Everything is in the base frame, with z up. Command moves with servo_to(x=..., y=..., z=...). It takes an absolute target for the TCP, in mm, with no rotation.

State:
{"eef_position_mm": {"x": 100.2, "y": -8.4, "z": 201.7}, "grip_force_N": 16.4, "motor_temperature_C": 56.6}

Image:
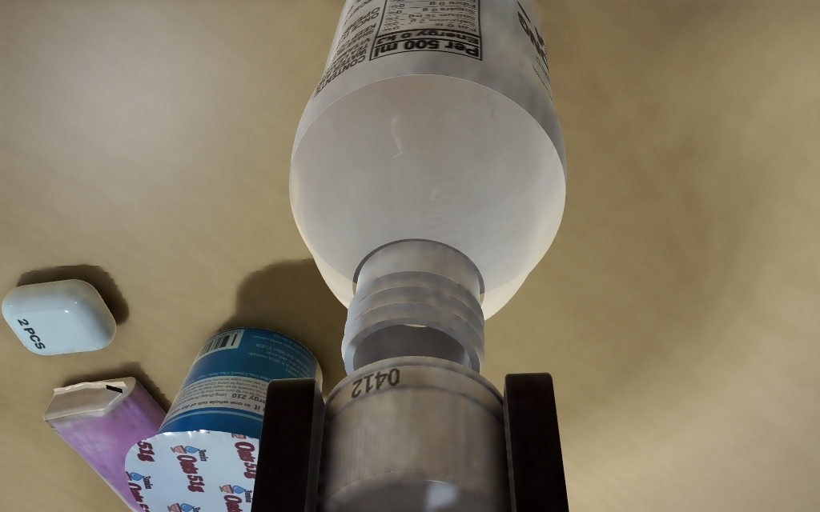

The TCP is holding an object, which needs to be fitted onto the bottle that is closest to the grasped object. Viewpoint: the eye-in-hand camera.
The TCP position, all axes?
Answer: {"x": 100.2, "y": -8.4, "z": 201.7}

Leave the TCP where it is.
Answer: servo_to(x=100.2, y=-8.4, z=201.7)
